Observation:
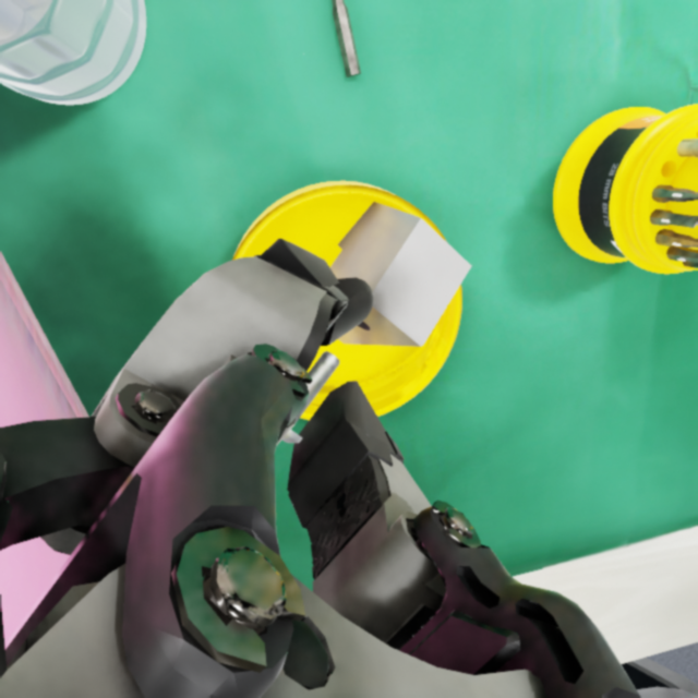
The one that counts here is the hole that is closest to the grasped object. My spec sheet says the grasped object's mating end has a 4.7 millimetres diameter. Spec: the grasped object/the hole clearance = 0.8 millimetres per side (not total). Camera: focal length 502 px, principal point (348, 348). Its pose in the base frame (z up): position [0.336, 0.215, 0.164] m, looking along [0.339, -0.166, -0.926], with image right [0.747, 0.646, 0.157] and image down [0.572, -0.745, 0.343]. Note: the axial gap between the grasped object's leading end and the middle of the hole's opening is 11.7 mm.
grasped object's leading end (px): (333, 356)
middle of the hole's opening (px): (359, 323)
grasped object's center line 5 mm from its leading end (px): (320, 372)
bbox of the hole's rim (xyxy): [349, 315, 370, 330]
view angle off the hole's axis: 75°
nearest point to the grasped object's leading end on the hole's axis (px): (334, 361)
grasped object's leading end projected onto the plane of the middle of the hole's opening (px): (358, 316)
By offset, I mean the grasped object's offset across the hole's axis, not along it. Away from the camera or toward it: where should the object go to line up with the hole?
Away from it
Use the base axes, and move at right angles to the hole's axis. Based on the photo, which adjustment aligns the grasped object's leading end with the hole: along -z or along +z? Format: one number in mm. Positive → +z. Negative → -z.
-3.7
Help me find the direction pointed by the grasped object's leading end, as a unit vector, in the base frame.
[0.05, 0.93, -0.36]
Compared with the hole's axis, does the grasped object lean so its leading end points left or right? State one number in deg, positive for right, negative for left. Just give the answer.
+4
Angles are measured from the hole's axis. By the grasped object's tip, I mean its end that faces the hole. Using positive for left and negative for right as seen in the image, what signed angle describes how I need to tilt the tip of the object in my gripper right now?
4°
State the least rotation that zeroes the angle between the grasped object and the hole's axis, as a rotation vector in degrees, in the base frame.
[-2, 1, 3]
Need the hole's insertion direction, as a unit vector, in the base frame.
[0.00, 0.92, -0.39]
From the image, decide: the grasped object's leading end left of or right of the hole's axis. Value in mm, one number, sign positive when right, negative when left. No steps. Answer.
-1.0
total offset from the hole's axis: 4.7 mm
